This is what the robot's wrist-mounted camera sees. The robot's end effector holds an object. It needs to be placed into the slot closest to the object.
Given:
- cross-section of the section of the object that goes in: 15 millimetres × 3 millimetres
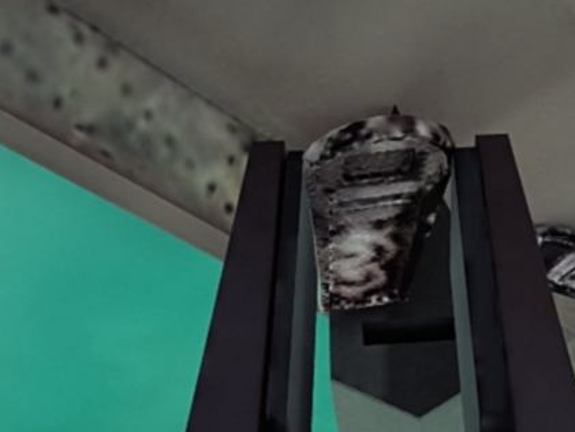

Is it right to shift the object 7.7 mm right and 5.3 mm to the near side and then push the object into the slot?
No. Swing the object's tail end 5 deg left and 12 deg to the far side, pivoting on its leading end. Roll it 8 deg clockwise, as seen from its tail end. Then make that move, and guide it straight in.

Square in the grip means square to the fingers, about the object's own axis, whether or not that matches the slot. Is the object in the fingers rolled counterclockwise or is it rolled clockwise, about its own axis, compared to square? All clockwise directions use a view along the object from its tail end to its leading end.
Counterclockwise

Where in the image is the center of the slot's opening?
(412, 330)

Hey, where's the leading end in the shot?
(362, 299)

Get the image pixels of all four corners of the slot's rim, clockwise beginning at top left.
(361, 322), (461, 316), (464, 339), (362, 345)

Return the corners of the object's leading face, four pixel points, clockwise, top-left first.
(317, 297), (404, 283), (408, 300), (320, 314)

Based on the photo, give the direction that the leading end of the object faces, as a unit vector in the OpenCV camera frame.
[-0.06, 0.50, 0.87]

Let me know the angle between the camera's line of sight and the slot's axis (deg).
31 deg

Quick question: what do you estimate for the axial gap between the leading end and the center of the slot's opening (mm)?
2.1 mm

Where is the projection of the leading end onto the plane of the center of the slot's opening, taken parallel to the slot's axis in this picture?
(363, 306)

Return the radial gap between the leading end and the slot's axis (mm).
9.4 mm
